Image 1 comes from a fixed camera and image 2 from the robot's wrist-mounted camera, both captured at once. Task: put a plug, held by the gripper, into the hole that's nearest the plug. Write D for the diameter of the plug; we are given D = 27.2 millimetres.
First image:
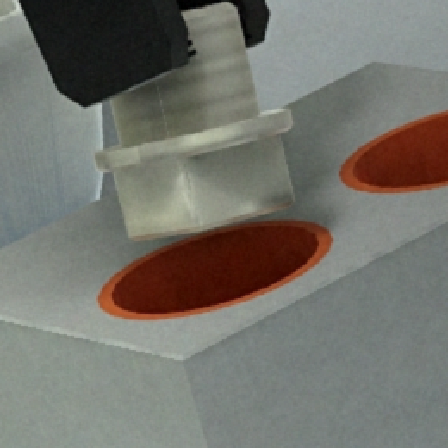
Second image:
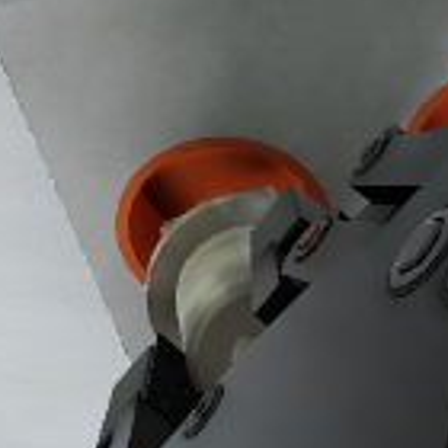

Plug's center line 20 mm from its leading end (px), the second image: (257, 320)
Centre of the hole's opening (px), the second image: (223, 229)
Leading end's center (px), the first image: (212, 224)
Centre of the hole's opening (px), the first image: (214, 269)
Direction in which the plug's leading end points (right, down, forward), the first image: [0.23, 0.97, 0.03]
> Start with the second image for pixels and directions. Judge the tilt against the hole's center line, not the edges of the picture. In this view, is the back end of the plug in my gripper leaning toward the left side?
No
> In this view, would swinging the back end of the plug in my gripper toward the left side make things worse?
No
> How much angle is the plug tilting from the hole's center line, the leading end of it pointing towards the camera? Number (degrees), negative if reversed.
-14
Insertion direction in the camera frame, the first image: [0.28, 0.92, 0.28]
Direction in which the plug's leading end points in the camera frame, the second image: [-0.05, -0.16, 0.99]
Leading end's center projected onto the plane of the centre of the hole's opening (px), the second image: (233, 228)
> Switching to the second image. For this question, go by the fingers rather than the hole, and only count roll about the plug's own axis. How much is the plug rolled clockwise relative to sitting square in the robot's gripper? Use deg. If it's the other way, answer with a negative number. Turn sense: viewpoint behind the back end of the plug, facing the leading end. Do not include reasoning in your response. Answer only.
30
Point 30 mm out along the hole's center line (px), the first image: (155, 65)
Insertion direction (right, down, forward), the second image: [0.07, -0.39, 0.92]
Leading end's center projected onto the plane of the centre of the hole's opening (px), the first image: (224, 264)
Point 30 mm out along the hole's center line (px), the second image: (226, 378)
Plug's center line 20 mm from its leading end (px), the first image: (179, 80)
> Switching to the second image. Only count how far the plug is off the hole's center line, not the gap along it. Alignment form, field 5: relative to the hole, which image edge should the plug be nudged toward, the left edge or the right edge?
Left edge
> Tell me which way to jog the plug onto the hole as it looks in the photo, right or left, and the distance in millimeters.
Left, 1.6 millimeters
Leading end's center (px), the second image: (234, 253)
